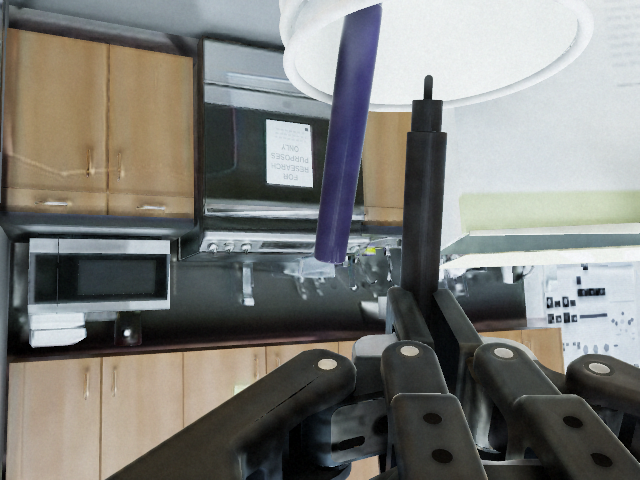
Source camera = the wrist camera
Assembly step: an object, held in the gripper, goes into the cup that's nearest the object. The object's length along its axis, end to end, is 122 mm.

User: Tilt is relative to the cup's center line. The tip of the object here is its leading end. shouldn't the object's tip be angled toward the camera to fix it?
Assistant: no
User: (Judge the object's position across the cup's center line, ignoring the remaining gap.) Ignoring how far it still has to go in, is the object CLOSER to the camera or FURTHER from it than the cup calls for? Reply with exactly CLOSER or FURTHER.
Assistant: FURTHER
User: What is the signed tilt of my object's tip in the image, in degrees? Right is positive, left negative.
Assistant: 7°
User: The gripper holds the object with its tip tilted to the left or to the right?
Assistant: The tip is tilted to the right.
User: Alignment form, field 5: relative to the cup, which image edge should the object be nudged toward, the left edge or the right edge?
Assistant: Right edge
